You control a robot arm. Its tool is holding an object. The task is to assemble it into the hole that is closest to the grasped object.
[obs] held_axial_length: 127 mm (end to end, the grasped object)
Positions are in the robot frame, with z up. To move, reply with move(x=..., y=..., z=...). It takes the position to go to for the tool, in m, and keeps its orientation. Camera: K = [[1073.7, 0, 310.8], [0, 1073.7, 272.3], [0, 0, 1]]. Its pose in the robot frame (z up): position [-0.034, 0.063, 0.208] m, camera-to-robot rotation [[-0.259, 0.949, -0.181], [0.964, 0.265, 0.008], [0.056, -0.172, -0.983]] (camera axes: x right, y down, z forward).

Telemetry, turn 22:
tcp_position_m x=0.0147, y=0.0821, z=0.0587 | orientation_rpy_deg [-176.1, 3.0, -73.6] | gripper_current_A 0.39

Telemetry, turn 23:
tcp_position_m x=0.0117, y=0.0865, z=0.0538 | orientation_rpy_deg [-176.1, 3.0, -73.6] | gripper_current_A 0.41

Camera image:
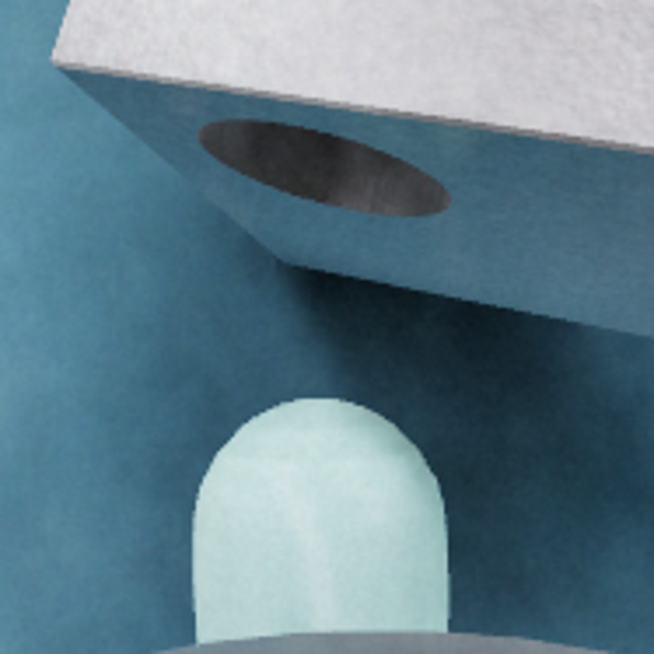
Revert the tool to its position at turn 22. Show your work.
Now at x=0.0117, y=0.0865, z=0.0538
Move by x=0.0030, y=-0.0044, z=0.0049
x: 0.0117 + 0.0030 = 0.0147
y: 0.0865 - 0.0044 = 0.0821
z: 0.0538 + 0.0049 = 0.0587
So: move(x=0.0147, y=0.0821, z=0.0587)

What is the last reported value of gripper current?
0.41 A
